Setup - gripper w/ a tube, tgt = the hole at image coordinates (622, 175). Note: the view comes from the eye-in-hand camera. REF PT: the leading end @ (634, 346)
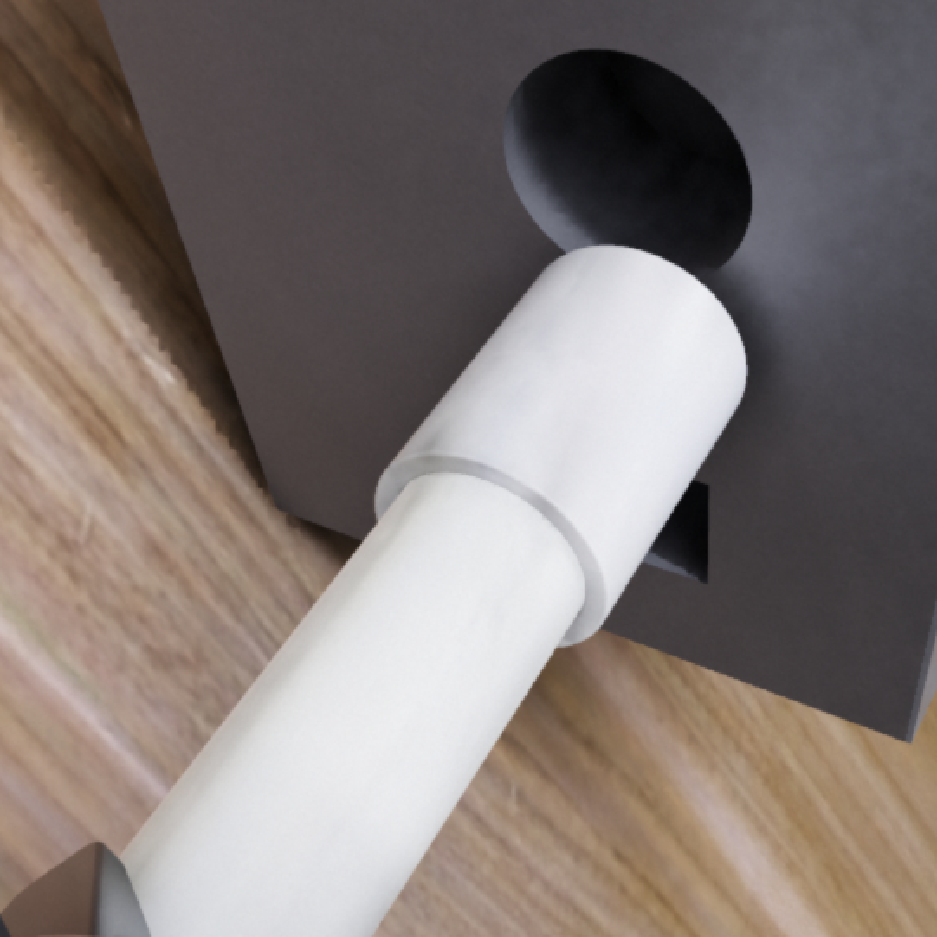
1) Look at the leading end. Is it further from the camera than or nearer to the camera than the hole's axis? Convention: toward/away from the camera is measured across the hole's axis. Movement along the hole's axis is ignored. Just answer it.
Further
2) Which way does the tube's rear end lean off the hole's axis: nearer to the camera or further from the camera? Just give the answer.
Nearer
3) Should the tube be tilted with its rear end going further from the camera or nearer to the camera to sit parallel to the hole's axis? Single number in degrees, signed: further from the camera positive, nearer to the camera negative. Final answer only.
4
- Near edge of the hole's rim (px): (684, 80)
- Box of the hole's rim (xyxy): [503, 50, 752, 286]
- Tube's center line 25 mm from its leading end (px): (554, 459)
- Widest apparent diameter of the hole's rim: 273 px
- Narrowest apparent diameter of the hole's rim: 207 px
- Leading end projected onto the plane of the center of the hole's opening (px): (649, 324)
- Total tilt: 4 degrees
